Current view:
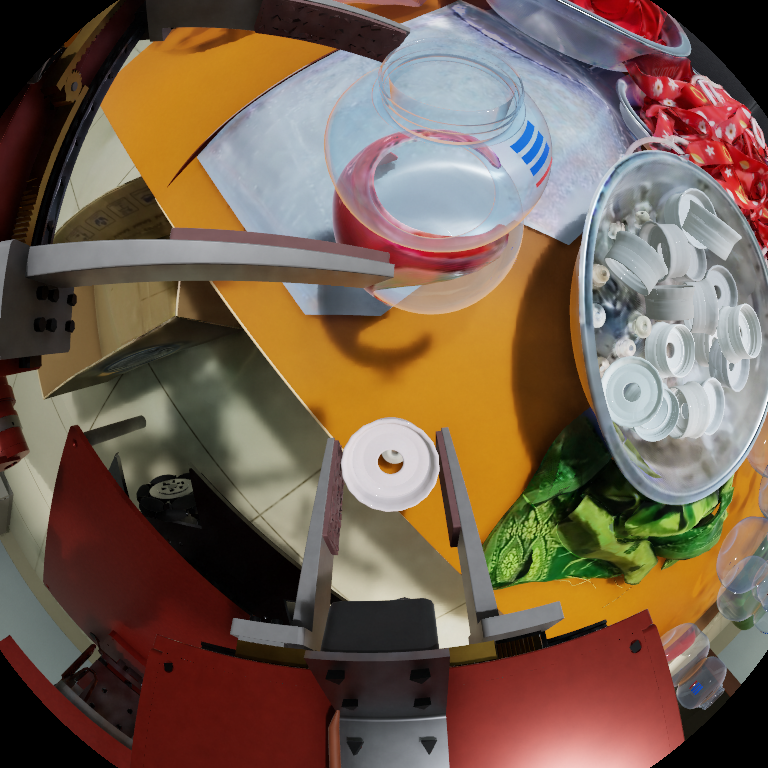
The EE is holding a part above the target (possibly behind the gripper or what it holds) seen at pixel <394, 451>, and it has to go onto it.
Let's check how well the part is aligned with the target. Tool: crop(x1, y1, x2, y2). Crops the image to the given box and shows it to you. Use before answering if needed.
crop(300, 410, 430, 540)
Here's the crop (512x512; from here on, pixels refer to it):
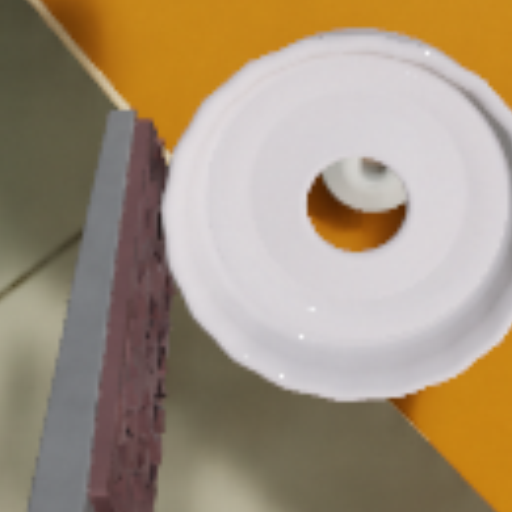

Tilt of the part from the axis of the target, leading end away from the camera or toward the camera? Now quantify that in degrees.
Away, 3.3°

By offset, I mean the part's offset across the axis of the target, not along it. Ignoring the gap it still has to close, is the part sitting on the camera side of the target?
Yes

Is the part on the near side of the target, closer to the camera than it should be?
Yes

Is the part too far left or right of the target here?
left

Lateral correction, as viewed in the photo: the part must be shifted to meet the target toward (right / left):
Right

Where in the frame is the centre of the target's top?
[372, 164]

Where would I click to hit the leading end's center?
[359, 175]

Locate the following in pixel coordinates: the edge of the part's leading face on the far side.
[348, 314]

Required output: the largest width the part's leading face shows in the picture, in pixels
300 px

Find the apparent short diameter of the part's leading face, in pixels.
285 px

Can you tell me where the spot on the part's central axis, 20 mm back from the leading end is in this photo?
[355, 219]

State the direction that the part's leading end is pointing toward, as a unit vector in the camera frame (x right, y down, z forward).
[0.05, -0.05, 1.00]

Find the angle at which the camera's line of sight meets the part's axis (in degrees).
15.8°

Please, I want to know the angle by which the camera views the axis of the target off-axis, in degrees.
18.5°

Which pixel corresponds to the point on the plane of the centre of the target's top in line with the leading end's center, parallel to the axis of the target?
[364, 121]
